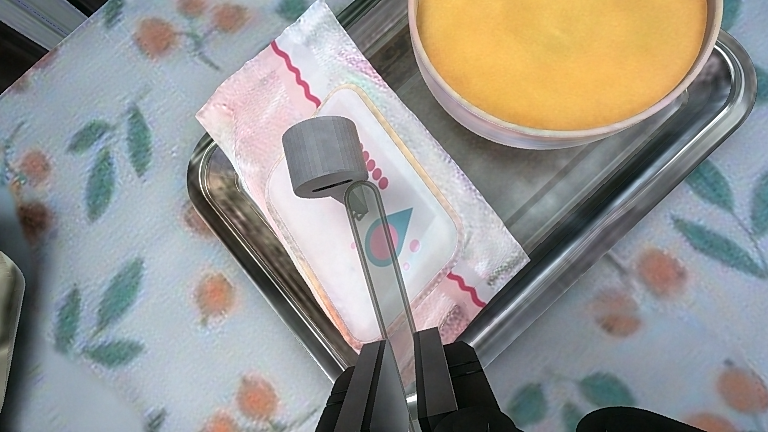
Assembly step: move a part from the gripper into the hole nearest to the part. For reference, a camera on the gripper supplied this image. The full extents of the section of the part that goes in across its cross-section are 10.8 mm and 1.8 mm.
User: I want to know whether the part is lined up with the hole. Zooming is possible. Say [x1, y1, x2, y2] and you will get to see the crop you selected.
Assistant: [280, 160, 440, 320]
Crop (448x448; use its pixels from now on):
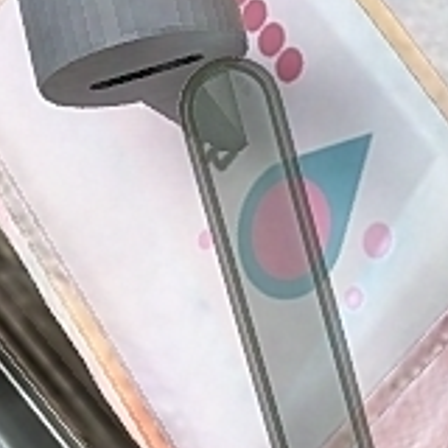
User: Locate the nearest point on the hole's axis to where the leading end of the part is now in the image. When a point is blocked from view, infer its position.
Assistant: (147, 77)
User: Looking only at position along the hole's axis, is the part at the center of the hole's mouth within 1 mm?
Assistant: yes
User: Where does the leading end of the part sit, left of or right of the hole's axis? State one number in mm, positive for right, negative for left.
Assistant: 6.8
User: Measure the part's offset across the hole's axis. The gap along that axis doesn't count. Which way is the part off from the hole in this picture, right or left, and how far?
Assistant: Right, 6.8 mm
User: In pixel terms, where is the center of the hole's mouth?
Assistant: (146, 72)
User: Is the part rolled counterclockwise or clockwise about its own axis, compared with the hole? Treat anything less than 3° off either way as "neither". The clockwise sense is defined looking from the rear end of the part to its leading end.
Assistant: counterclockwise
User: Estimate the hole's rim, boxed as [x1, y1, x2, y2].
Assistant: [86, 52, 205, 91]
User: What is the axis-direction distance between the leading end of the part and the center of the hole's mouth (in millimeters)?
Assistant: 0.5 mm
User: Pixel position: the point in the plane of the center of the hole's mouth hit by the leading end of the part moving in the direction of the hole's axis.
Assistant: (214, 54)
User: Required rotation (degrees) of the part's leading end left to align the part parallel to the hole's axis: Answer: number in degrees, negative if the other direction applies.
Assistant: -1.4
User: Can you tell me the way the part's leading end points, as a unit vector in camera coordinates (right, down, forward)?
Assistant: [-0.27, -0.96, -0.01]
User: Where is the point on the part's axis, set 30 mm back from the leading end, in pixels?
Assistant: (300, 359)
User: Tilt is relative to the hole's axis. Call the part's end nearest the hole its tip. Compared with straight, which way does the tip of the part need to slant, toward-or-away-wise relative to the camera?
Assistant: Away from the camera
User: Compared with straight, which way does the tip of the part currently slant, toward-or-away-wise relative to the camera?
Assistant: Toward the camera
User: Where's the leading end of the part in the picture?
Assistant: (216, 59)
